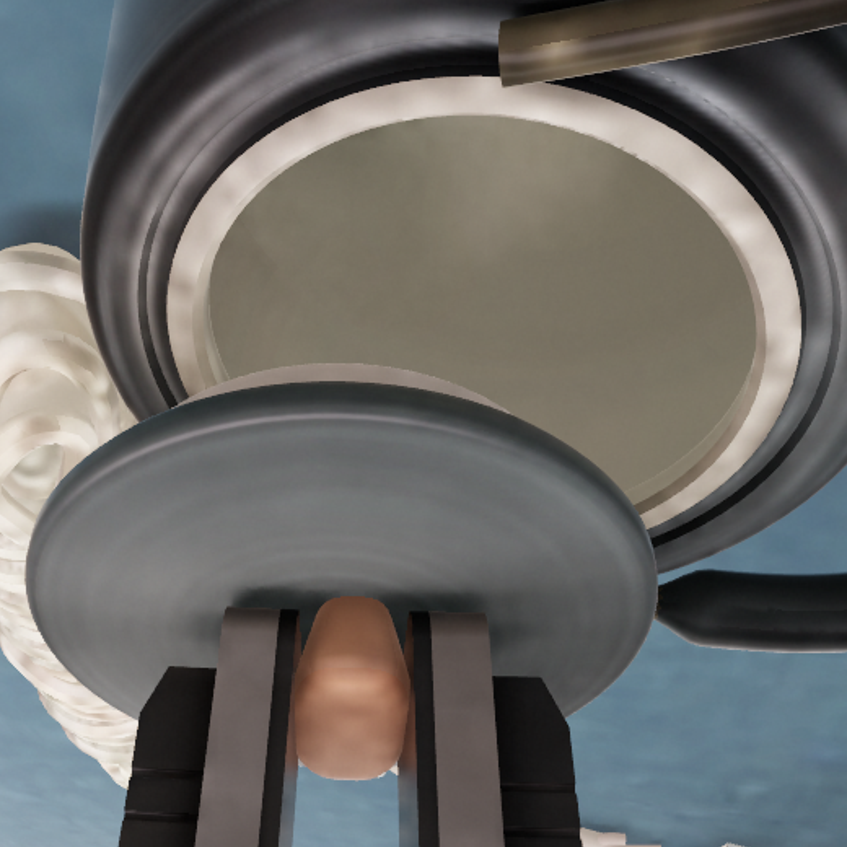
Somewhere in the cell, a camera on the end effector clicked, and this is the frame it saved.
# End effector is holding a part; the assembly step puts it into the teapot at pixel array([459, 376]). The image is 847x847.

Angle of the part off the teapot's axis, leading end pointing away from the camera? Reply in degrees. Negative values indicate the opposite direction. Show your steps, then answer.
If it were straight, the part would be seen about 53° from end-on
It's seen about 51° from end-on
Its tail end leans 53 - 51 = 2° closer to the camera, so its leading end points farther from the camera
So: +2
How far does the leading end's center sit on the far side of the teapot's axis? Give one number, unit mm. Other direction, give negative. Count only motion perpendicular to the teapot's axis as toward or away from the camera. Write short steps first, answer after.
Leading end at (336, 534), teapot at (459, 376)
Gap along the axis ≈ 10.6 mm
Pushed straight in, it lands at (354, 458)
Its miss has a component of 101.1 px farther from the camera
Scale that way ≈ 6.75 px/mm
Offset = 101.1 / 6.75 = 15.0 mm
So: +15.0
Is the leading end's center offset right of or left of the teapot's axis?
Left
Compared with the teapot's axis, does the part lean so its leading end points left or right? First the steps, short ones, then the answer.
Leading end at (336, 534)
20 mm back along its center line: (330, 697)
If it were straight, that would be at (296, 696)
The difference has a component of 32.9 px right
At about 10.37 px/mm, that's 32.9 / 10.37 = 3.2 mm
Its tail end leans asin(3.2 / 20) = 9° that way, so its leading end points left
So: Left
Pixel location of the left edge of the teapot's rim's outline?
(195, 325)
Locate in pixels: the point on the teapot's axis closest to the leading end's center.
(444, 457)
